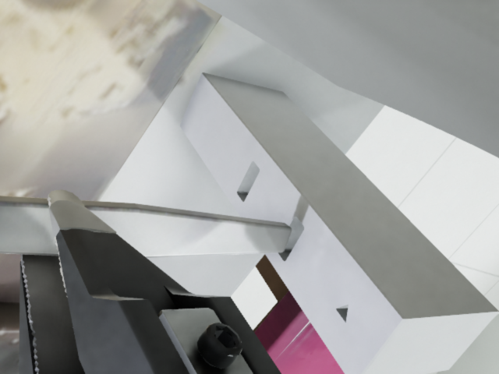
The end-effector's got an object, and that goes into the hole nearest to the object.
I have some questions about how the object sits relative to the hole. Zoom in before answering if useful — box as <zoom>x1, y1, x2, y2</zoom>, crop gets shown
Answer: <zoom>130, 140, 310, 320</zoom>
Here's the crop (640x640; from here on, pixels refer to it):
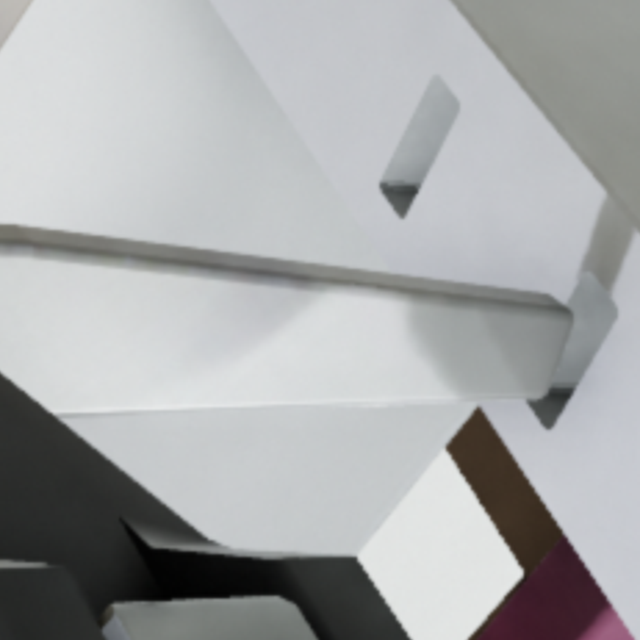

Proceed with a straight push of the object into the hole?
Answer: Not yet. Roll the object 15° clockwise, as seen from its rear end. Then push it straight in.

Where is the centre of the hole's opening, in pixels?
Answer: (567, 351)

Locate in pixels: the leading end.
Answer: (552, 346)

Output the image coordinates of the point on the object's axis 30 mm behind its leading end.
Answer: (151, 326)

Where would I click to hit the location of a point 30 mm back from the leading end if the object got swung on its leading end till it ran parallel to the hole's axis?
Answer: (152, 329)

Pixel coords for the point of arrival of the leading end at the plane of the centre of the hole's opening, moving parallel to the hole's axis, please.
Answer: (570, 347)
